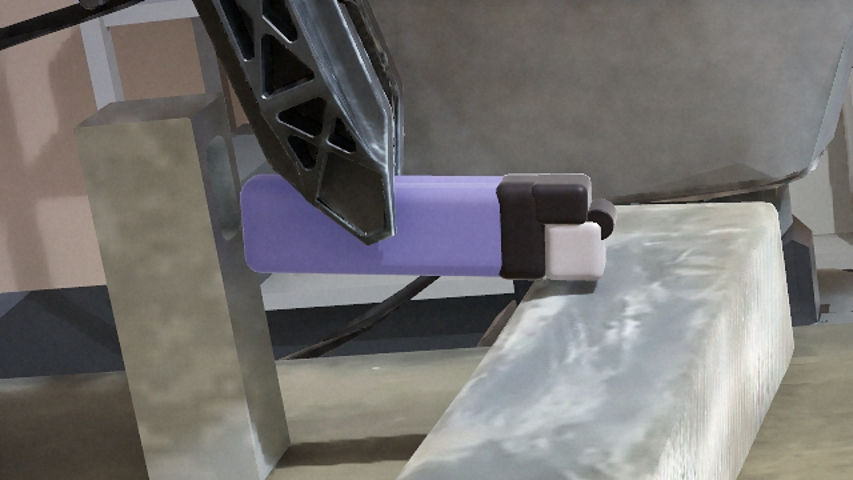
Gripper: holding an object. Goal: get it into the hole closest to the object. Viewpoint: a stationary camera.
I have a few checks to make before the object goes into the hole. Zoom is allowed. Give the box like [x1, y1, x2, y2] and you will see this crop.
[100, 0, 560, 460]
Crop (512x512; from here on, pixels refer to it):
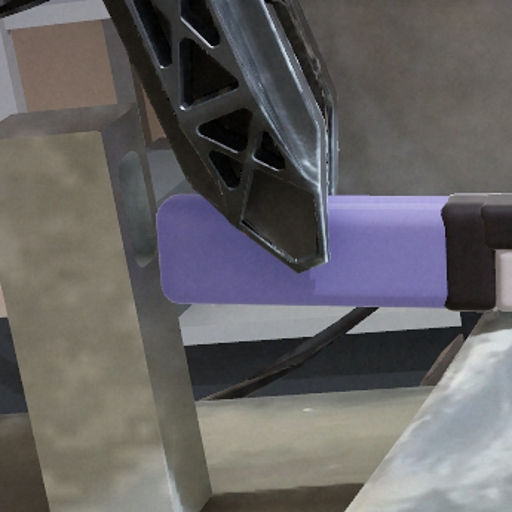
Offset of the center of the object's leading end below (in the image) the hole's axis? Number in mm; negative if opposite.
+8.5
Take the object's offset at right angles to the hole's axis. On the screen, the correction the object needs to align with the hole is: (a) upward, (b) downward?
(a) upward
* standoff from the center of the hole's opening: 6.6 mm
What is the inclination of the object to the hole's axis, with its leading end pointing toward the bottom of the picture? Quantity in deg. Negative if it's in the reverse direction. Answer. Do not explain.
-5
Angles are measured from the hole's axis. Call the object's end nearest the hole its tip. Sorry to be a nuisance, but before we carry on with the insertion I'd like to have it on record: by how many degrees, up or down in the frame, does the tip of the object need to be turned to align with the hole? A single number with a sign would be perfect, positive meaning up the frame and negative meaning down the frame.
-5°
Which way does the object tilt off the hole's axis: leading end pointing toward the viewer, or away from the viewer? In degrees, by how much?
7° toward
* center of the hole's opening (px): (137, 209)
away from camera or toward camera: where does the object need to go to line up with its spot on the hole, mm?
away from camera, 5.2 mm
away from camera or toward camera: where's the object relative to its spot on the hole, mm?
toward camera, 5.2 mm
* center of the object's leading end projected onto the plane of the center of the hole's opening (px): (131, 251)
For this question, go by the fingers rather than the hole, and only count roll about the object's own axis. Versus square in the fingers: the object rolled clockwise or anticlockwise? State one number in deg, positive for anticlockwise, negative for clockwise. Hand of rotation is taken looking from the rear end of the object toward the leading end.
+2
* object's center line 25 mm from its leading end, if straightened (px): (277, 240)
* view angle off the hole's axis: 68°
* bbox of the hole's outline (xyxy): [119, 150, 155, 267]
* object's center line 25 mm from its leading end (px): (281, 250)
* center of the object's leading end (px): (161, 248)
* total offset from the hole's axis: 9.9 mm
